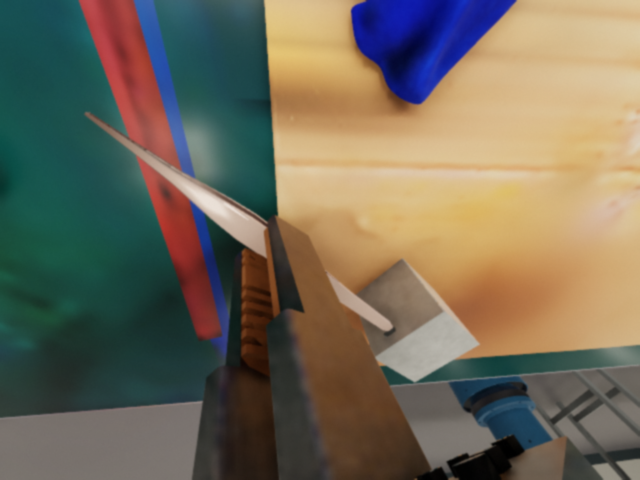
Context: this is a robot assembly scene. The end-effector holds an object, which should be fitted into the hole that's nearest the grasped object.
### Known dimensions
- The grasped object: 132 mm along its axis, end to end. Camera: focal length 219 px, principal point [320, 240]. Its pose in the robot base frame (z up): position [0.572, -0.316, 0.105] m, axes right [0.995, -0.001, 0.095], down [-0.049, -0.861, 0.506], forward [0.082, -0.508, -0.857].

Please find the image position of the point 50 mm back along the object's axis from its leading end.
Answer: [313, 274]
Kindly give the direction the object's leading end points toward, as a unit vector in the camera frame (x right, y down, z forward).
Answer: [0.73, 0.58, 0.36]
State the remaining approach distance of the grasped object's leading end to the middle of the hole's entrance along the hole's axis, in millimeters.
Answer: 1 mm
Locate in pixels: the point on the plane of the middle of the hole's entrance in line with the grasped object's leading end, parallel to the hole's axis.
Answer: [391, 329]
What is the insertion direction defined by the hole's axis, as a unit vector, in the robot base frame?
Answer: [0.70, -0.71, 0.00]
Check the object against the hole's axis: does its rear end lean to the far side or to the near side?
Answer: far side
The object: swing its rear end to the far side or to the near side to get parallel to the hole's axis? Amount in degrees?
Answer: near side, 3°
